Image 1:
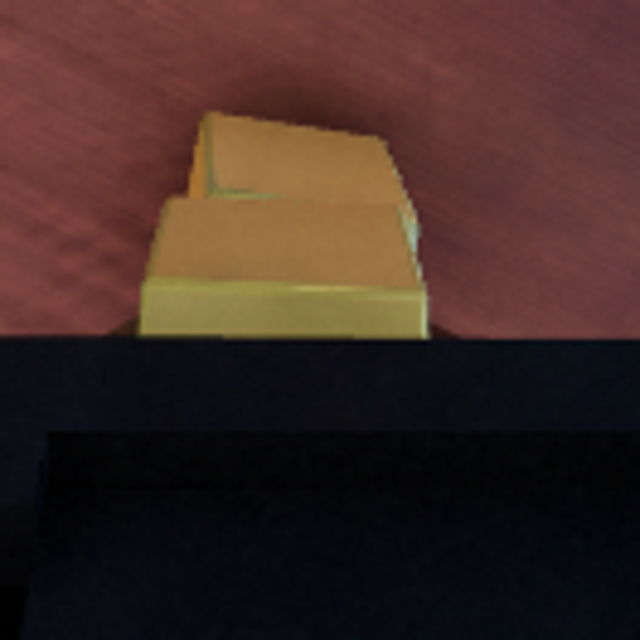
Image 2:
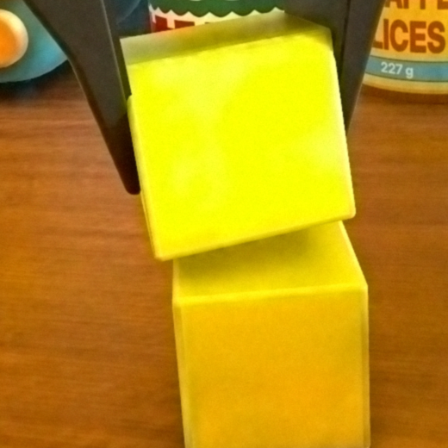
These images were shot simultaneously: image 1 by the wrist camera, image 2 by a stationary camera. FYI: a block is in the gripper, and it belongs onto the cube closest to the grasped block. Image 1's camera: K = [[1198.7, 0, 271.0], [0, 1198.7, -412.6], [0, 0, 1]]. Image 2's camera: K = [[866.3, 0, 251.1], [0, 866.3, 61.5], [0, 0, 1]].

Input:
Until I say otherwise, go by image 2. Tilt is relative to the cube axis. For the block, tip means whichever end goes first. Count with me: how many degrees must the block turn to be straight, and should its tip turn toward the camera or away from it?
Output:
5 degrees, away from the camera.

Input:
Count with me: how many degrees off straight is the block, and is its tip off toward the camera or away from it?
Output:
5 degrees, toward the camera.

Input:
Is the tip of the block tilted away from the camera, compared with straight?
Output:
No

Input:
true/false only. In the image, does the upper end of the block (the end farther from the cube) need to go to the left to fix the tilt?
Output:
false

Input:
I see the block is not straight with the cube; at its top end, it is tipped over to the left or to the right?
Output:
It is tipped to the left.

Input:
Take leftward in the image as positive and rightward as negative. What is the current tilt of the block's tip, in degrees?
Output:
-6°

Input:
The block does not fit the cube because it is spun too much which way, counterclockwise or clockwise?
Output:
counterclockwise

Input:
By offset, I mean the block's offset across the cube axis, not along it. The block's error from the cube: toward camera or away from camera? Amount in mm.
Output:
Away from camera, 2.1 mm.

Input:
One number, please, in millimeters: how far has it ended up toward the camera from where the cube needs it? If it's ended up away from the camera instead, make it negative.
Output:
-2.1 mm

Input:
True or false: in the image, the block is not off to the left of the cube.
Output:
False
